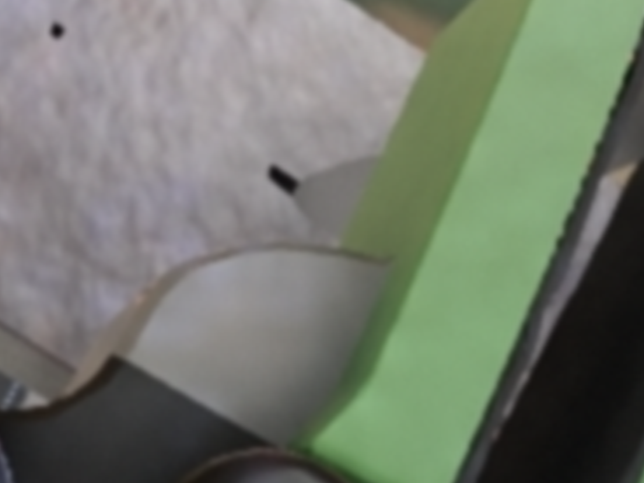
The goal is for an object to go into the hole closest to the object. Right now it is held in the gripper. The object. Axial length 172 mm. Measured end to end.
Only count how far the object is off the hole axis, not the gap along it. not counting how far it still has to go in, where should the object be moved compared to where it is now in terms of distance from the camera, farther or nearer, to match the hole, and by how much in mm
farther, 1.8 mm
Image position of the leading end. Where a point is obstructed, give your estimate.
x=325, y=229
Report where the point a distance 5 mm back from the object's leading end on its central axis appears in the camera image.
x=336, y=224
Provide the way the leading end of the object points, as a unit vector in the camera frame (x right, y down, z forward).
[-0.26, 0.30, 0.92]
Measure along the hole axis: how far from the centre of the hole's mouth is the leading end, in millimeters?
3.1 mm
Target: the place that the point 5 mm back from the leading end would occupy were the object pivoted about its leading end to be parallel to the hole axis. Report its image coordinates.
x=340, y=223
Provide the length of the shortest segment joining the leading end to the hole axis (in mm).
3.7
